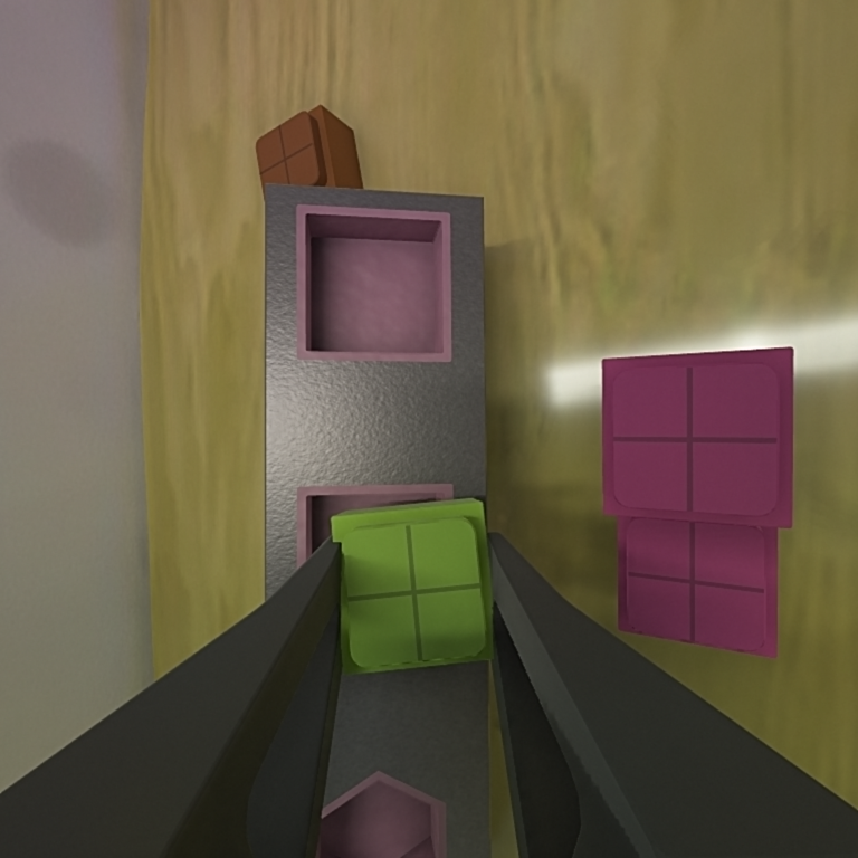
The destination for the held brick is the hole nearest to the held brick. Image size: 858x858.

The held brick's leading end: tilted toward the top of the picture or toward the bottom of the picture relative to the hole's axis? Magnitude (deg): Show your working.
Leading end at [415, 570]
20 mm back along its center line: [414, 587]
If it were straight, that would be at [426, 594]
The difference has a component of 6.6 px toward the top of the picture
At about 4.95 px/mm, that's 6.6 / 4.95 = 1.3 mm
Its rear end leans asin(1.3 / 20) = 4° that way, so its leading end points toward the bottom of the picture
Final answer: 4° down
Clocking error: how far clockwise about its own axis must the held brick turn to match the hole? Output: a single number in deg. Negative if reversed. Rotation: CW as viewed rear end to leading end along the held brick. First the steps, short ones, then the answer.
Across its leading end, its midline runs from [350, 576] to [480, 563]
Matched to the hole, that would run from [349, 571] to [480, 568]
So it's rolled about 5° anticlockwise
Final answer: +5
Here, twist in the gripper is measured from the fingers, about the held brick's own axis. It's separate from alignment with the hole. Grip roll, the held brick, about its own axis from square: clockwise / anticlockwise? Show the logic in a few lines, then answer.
Across its leading end, its midline runs from [350, 576] to [480, 563]
Square in the fingers, that would run from [349, 570] to [480, 569]
So it's rolled about 5° anticlockwise
Final answer: anticlockwise
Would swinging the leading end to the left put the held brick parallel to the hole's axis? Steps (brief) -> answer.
Leading end at [415, 570]
20 mm back along its center line: [414, 587]
If it were straight, that would be at [426, 594]
The difference has a component of 12.1 px to the left
At about 4.88 px/mm, that's 12.1 / 4.88 = 2.5 mm
Its rear end leans asin(2.5 / 20) = 7° that way, so its leading end points to the right
Final answer: yes
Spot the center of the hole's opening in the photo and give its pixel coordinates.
[377, 563]
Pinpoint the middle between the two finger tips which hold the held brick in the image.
[416, 554]
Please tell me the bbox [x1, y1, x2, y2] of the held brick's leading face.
[344, 497, 487, 644]
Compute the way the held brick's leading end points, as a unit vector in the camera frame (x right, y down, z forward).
[-0.02, 0.10, 1.00]
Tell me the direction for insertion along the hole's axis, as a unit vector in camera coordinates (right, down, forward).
[-0.14, 0.03, 0.99]
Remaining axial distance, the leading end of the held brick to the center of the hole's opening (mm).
Hard to tell from nearly end-on: about 0 to 14 mm. A look from the side would help.
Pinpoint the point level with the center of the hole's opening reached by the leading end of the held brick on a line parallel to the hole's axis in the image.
[412, 564]
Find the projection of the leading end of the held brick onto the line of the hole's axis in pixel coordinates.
[377, 569]
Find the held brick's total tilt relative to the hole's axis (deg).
8
